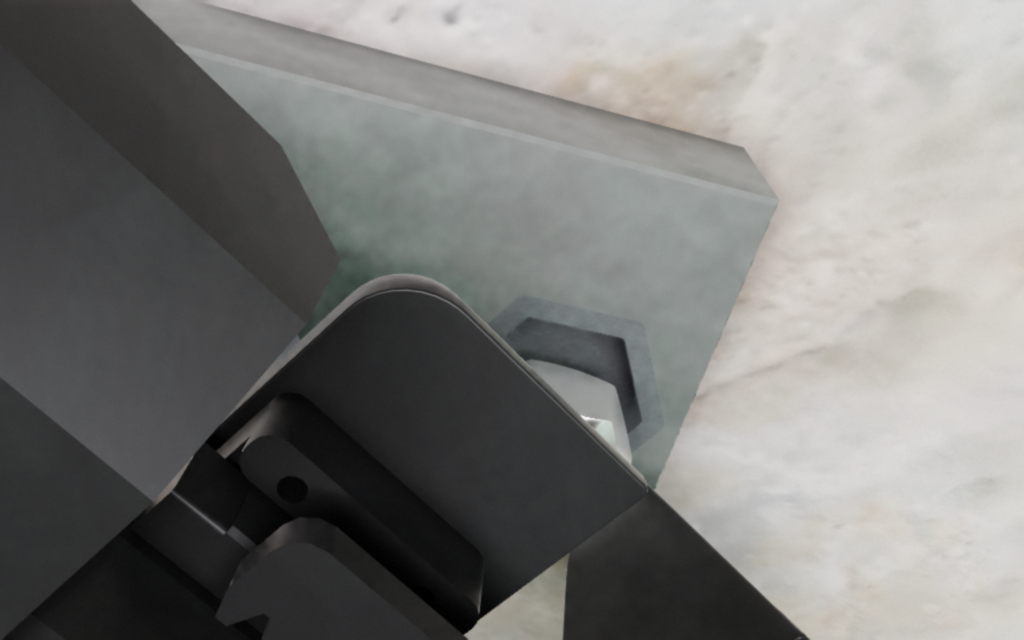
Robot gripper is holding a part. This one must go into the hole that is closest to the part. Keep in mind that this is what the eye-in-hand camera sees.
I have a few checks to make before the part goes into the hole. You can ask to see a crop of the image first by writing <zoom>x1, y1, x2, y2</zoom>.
<zoom>370, 260, 710, 600</zoom>
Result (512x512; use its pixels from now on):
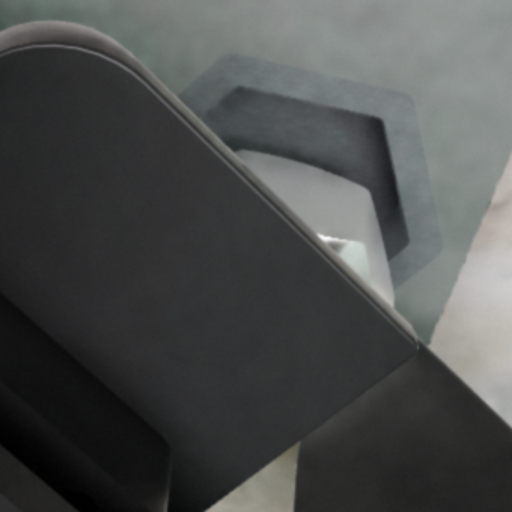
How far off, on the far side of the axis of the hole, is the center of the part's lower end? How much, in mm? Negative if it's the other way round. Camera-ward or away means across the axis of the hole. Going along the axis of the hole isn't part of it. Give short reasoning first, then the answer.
Leading end at [271, 252], hole at [270, 213]
Gap along the axis ≈ 3.7 mm
Pushed straight in, it lands at [269, 232]
Its miss has a component of 18.8 px further from the camera
Scale that way ≈ 7.83 px/mm
Offset = 18.8 / 7.83 = 2.4 mm
Answer: 2.4
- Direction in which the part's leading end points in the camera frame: [0.13, -0.48, 0.87]
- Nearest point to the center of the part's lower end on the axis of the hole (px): [273, 232]
